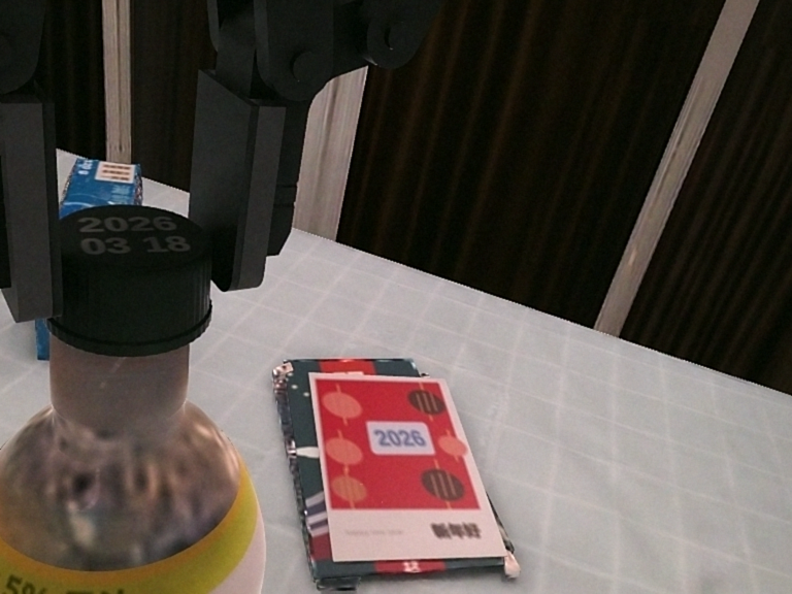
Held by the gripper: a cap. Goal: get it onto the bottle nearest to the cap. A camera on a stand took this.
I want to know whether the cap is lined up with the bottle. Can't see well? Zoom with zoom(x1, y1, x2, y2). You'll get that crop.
zoom(0, 190, 280, 470)
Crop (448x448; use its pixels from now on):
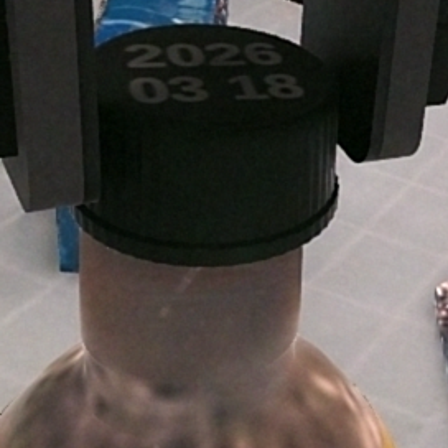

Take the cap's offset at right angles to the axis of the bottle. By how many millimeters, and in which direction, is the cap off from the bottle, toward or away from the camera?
3.2 mm away from the camera

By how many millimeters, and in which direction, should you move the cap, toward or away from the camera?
3.2 mm toward the camera
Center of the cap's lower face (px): (207,195)
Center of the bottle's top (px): (195,226)
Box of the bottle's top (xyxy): [80, 172, 301, 289]
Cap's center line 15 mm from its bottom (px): (210,84)
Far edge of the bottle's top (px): (196,171)
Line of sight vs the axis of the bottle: 56.2°
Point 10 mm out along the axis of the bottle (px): (196,154)
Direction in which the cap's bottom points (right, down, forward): [-0.20, 0.86, 0.47]
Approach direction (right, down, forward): [-0.20, 0.85, 0.48]
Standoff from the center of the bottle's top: 2.4 mm
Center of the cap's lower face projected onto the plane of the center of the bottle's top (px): (207,212)
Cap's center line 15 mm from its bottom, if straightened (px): (210,84)
